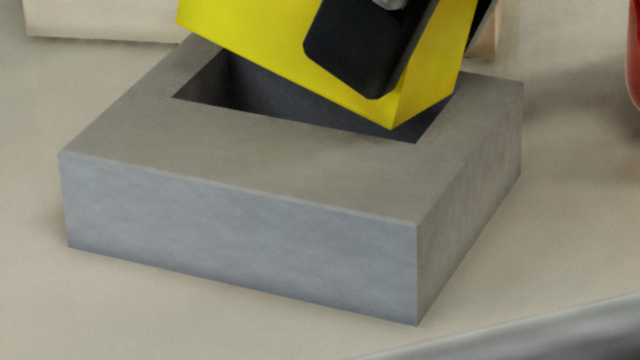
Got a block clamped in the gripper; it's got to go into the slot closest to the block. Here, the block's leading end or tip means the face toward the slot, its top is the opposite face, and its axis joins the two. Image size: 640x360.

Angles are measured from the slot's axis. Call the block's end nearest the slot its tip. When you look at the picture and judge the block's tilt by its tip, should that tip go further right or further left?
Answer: The tip should go further right.

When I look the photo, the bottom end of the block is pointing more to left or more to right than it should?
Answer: left

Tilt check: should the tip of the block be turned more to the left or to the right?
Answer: right

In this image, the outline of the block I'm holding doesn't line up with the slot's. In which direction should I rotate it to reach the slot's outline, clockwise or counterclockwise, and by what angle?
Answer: Counterclockwise, 9°.
